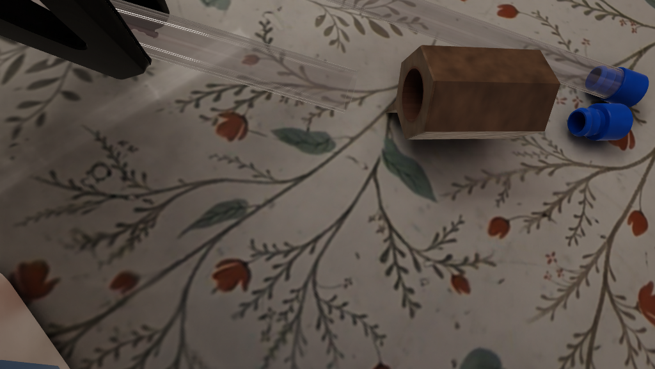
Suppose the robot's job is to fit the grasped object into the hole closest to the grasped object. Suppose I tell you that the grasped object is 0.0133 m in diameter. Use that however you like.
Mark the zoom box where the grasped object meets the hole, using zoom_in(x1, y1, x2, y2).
zoom_in(150, 0, 500, 350)
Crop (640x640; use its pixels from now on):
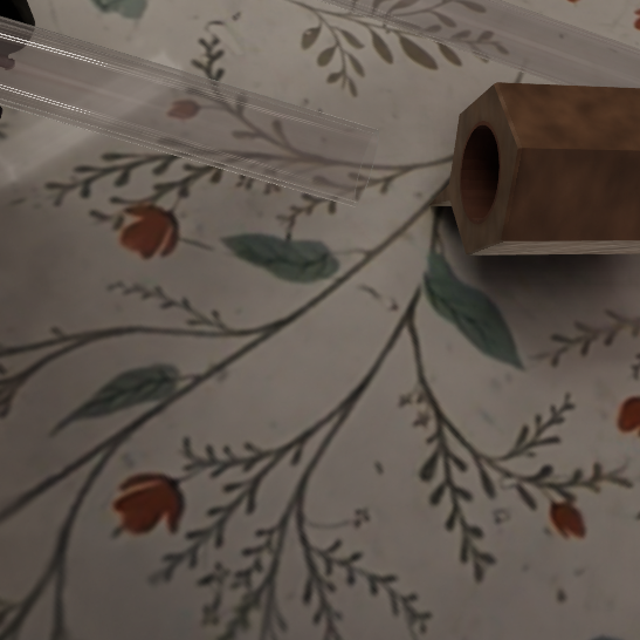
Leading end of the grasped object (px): (365, 168)
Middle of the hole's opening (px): (478, 173)
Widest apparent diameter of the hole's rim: 96 px
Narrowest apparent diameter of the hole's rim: 37 px
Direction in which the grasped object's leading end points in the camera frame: [0.96, 0.24, 0.16]
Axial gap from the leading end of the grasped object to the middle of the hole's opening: 22.0 mm
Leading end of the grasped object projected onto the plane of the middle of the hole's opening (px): (486, 170)
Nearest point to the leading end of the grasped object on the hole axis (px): (360, 171)
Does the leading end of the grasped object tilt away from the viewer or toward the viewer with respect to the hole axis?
Toward
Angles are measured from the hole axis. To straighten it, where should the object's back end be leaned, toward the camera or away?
It should be leaned toward the camera.
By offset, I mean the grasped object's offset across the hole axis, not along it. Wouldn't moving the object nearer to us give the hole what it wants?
No
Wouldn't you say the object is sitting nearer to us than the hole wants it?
Yes
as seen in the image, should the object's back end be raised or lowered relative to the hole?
it should be lowered.
